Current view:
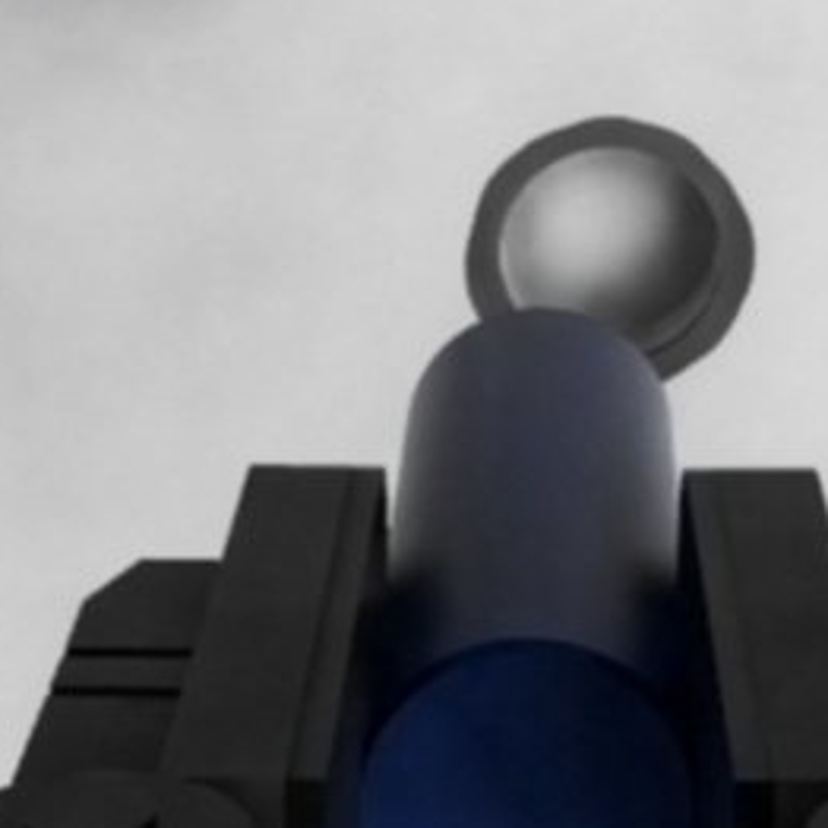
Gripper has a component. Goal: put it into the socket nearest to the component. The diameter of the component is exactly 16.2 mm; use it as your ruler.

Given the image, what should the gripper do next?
Shift the component 5 mm to the right and 3 mm further from the camera. Then slide it straight in.

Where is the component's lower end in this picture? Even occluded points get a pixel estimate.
x=539, y=431

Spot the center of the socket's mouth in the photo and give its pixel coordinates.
x=610, y=255

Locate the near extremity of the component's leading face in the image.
x=540, y=304

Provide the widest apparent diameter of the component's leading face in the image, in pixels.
266

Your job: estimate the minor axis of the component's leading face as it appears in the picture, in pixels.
250

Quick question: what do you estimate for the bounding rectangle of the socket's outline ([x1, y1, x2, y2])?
[499, 148, 721, 362]

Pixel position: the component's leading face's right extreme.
x=672, y=432

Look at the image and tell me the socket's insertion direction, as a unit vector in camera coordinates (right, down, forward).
[-0.03, -0.18, 0.98]

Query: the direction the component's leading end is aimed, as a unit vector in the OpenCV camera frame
[-0.03, -0.19, 0.98]

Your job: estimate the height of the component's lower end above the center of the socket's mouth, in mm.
48

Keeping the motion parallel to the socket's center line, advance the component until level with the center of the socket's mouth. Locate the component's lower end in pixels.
x=550, y=213

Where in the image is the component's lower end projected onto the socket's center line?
x=615, y=483

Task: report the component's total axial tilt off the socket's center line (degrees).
0
